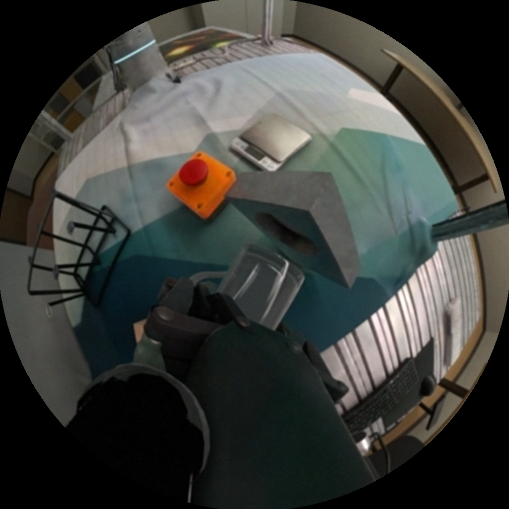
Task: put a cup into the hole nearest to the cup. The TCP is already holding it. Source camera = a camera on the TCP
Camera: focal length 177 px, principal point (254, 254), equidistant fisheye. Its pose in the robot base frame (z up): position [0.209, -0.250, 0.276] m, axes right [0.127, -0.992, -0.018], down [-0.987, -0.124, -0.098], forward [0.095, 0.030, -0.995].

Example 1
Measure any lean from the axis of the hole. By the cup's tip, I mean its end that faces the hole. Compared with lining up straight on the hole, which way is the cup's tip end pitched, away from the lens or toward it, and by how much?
Away from the lens, 7.7°
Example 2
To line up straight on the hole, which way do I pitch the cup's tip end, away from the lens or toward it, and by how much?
Toward the lens, 7.7°
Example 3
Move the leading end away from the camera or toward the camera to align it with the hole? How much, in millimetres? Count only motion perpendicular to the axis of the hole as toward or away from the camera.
Can't tell exactly from this view: somewhere between 26.0 mm toward and 10.0 mm toward. I'd look again from closer, or from another side.
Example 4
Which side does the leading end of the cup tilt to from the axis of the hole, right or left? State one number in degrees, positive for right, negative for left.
-2.7
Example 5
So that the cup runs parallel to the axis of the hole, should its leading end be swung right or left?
Right
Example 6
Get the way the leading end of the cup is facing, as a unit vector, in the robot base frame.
[0.91, -0.39, -0.14]
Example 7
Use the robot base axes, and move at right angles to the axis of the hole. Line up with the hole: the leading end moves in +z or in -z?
+z
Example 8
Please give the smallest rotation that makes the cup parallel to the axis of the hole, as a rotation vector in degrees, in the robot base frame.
[-3, -7, -2]
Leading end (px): (273, 262)
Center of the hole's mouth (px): (285, 235)
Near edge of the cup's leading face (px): (278, 254)
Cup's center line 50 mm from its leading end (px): (248, 305)
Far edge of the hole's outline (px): (281, 242)
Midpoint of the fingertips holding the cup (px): (244, 305)
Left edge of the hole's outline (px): (254, 216)
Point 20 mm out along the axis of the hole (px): (274, 253)
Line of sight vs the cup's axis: 77.0 deg
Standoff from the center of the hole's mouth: 26.3 mm
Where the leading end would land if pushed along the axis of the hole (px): (287, 240)
